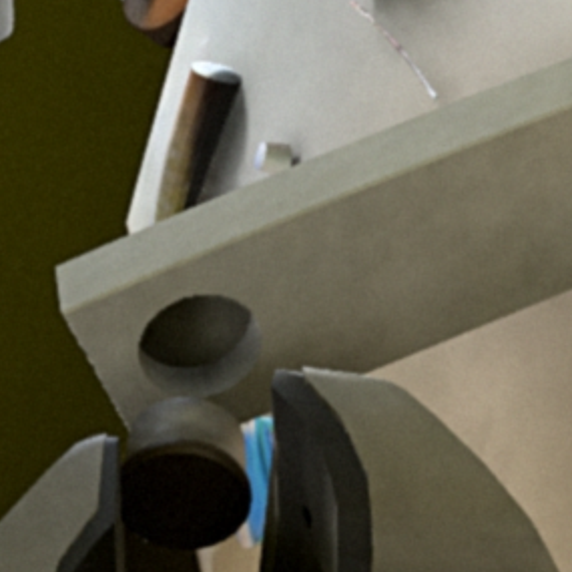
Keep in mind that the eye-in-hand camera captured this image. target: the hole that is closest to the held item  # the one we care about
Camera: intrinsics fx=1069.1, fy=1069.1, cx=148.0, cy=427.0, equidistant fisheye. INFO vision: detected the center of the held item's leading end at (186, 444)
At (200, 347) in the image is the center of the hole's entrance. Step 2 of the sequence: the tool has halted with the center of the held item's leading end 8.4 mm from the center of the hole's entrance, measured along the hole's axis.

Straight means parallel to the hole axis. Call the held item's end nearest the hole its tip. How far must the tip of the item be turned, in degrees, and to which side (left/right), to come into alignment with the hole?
11 degrees, left

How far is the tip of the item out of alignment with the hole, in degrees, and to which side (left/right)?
11 degrees, right
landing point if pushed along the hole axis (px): (176, 403)
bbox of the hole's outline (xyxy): [138, 294, 261, 397]

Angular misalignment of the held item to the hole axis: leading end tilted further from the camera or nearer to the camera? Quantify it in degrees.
further, 4 degrees

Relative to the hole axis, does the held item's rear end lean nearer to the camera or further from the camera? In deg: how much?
nearer, 4 degrees

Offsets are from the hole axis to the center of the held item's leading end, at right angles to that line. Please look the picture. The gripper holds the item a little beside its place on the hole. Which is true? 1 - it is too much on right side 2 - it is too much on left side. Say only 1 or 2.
2

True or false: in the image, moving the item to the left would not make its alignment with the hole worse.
False
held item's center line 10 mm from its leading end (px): (182, 497)
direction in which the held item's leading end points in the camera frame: [0.07, -0.61, 0.79]
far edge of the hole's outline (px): (212, 395)
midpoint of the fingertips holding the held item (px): (187, 460)

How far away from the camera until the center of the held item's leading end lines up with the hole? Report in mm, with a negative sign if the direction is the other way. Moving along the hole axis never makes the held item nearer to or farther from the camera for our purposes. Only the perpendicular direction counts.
-7.8

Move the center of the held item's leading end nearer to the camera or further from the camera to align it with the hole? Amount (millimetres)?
nearer, 7.8 mm
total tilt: 12 degrees
